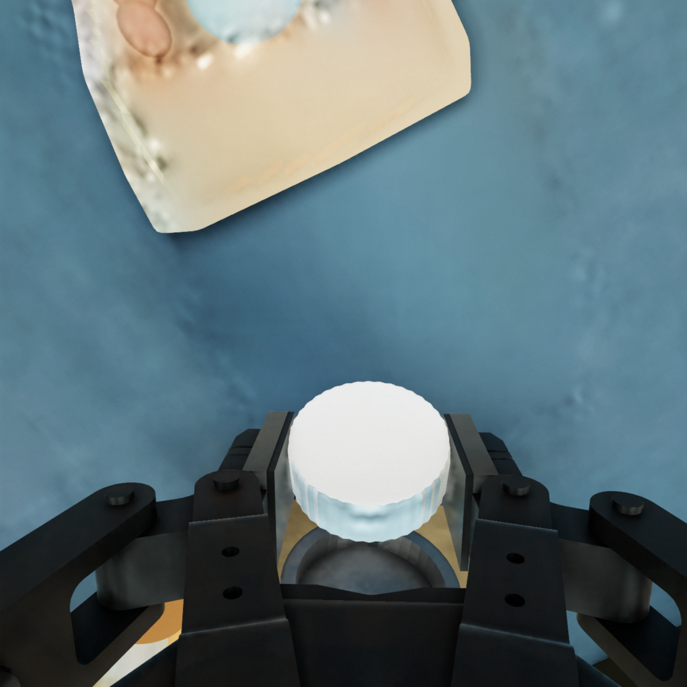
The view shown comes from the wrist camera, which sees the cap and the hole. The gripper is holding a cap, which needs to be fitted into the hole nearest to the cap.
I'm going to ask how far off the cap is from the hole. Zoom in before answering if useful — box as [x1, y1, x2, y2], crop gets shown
[180, 287, 580, 687]
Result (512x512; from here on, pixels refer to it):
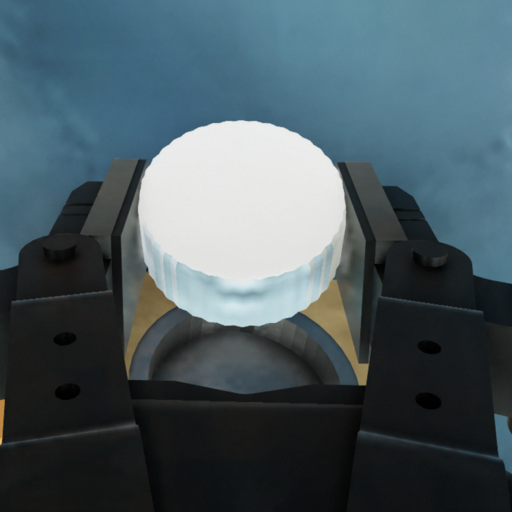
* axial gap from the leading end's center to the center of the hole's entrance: 38.1 mm

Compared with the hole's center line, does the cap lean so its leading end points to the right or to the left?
right

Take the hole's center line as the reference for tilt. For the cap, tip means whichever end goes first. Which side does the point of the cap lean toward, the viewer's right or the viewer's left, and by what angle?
The viewer's right, 5°
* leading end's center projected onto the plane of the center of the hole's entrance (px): (219, 366)

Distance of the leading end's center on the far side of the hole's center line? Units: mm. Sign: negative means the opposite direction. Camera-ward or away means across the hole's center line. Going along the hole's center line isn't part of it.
2.5

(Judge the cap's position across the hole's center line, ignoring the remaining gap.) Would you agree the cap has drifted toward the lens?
No
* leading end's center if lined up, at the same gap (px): (270, 252)

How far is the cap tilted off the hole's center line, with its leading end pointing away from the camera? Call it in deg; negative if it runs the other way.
12

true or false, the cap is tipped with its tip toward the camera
false
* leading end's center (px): (241, 237)
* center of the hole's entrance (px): (245, 382)
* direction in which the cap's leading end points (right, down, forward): [0.02, 0.75, 0.66]
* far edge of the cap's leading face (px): (254, 164)
